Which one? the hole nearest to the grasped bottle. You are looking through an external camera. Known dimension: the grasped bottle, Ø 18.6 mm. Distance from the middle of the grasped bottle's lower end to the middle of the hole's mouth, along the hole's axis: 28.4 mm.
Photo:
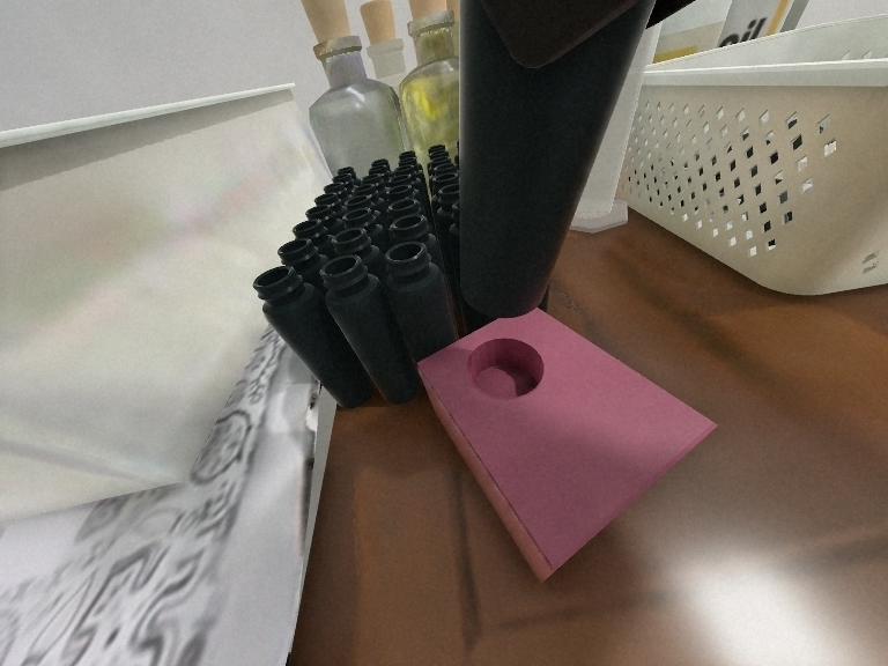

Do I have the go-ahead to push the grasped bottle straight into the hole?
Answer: Not yet. Tilt the grasped bottle's top 9° to the left and 11° further from the camera, pivoting on its lower end. Then guide it straight in.
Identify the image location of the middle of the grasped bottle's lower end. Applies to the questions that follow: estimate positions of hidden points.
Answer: x=501, y=287
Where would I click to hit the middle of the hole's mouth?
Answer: x=504, y=365
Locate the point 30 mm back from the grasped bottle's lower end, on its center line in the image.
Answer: x=528, y=132
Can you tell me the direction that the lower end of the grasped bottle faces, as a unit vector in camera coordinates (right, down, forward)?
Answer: [0.05, 0.56, 0.82]
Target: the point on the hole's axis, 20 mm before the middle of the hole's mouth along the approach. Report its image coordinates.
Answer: x=501, y=315
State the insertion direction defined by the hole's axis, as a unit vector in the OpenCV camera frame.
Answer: [0.18, 0.71, 0.68]
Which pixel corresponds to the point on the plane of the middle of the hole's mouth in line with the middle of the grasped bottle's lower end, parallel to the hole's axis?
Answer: x=504, y=365
